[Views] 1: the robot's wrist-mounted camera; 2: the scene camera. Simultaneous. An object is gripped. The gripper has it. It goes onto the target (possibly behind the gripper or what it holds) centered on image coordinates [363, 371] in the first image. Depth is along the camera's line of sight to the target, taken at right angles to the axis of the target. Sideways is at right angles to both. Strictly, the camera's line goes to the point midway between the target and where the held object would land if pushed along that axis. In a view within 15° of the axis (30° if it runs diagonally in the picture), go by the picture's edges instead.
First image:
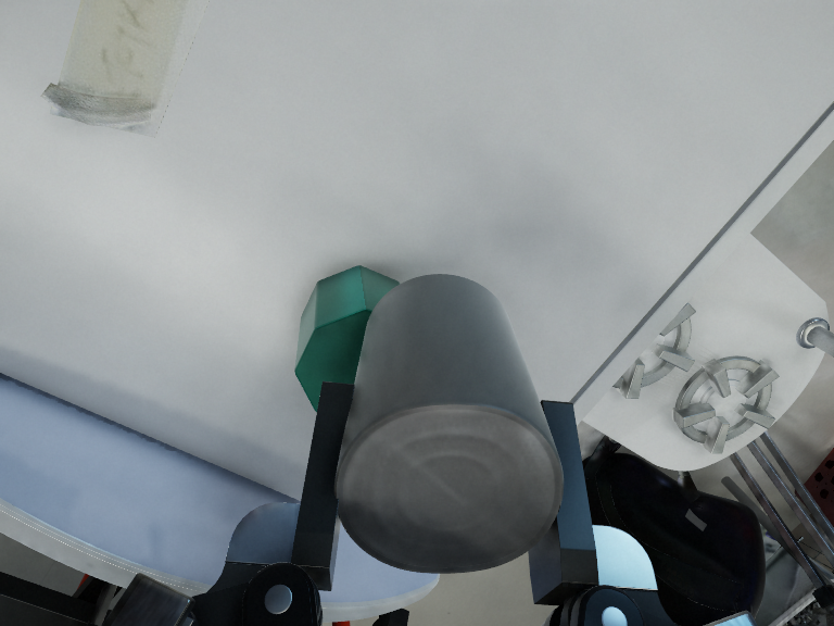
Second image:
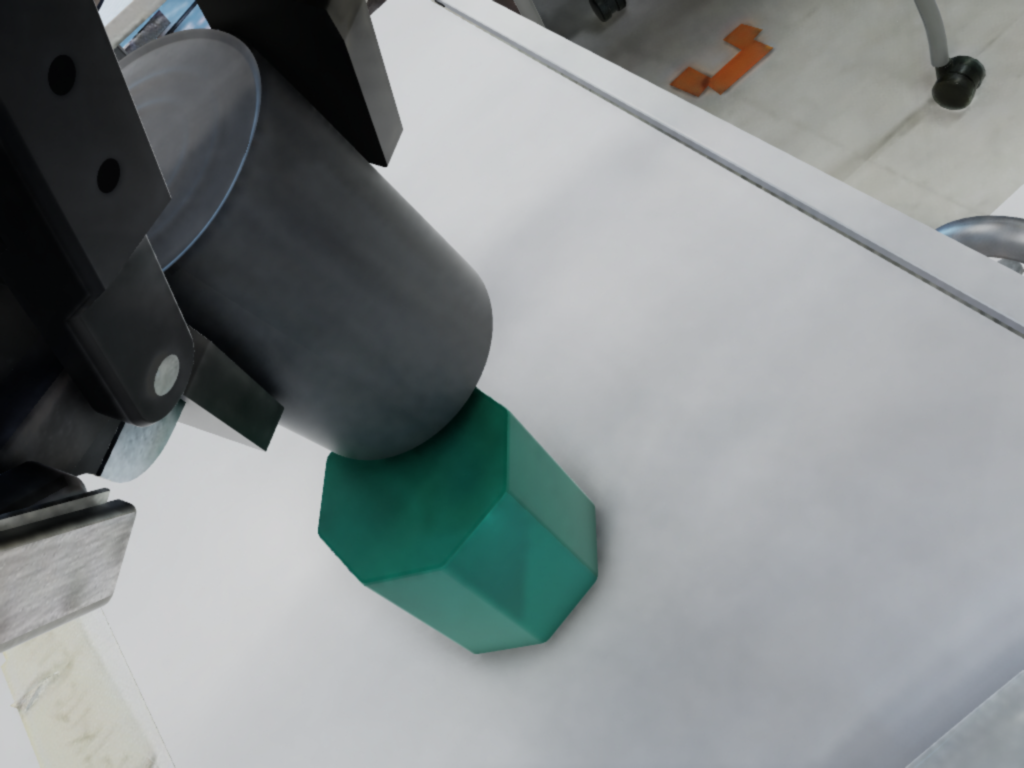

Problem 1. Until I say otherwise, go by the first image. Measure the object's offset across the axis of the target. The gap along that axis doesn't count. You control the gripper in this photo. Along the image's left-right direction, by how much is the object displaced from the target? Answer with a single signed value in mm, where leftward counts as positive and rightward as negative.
-23.6 mm

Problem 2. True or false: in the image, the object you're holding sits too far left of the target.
False

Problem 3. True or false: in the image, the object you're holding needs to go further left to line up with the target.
True

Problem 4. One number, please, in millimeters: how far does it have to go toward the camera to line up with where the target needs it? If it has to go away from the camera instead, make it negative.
-6.0 mm

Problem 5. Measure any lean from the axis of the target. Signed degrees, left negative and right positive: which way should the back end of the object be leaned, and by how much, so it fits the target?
+8.7°
